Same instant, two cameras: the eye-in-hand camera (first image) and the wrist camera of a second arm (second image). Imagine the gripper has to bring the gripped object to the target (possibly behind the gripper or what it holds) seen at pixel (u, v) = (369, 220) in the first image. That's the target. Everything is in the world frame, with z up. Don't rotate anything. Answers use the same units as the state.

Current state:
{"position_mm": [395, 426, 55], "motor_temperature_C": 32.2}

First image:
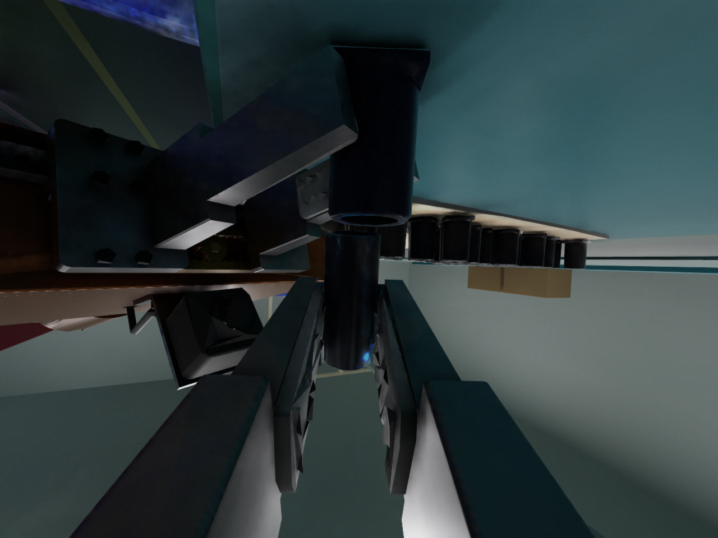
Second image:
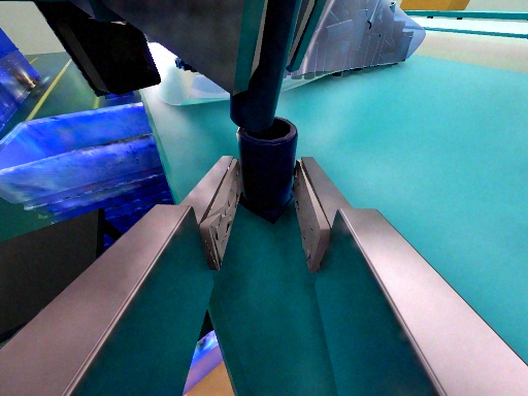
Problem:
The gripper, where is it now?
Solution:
[395, 426, 55]
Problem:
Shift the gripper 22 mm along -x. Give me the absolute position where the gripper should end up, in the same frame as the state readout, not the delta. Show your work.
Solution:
Now at [395, 426, 55]
Move by [-22, 0, 0]
x: 395 - 22 = 373
y: 426 + 0 = 426
z: 55 + 0 = 55
Final answer: [373, 426, 55]
